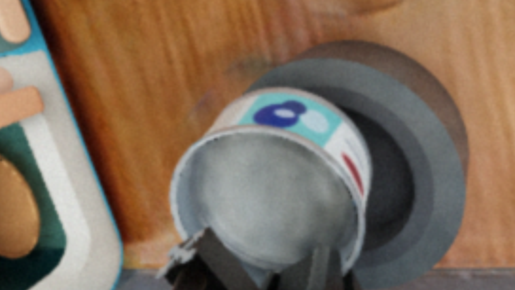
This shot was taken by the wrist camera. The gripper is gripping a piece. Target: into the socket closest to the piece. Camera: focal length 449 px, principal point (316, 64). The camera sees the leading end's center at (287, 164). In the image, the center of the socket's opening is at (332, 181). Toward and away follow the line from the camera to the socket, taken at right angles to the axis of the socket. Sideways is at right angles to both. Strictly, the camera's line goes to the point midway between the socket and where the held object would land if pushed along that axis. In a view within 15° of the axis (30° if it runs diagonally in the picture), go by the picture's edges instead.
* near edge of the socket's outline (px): (378, 123)
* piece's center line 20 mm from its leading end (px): (273, 195)
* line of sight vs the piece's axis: 35 deg
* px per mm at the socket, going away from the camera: 2.0
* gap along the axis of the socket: 13.6 mm
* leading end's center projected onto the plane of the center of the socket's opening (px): (301, 149)
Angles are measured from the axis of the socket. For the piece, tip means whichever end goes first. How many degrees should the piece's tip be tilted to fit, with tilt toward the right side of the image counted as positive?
10°
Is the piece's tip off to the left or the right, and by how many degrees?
The left, 10°
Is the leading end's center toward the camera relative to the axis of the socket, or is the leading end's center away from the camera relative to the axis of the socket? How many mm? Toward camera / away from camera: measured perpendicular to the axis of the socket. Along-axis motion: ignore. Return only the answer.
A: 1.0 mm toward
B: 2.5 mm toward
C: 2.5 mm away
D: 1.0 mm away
B
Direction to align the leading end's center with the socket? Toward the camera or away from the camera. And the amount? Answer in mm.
2.5 mm away
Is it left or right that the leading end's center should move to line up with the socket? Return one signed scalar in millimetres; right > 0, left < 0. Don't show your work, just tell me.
18.2
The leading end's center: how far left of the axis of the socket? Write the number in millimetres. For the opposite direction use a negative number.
18.2
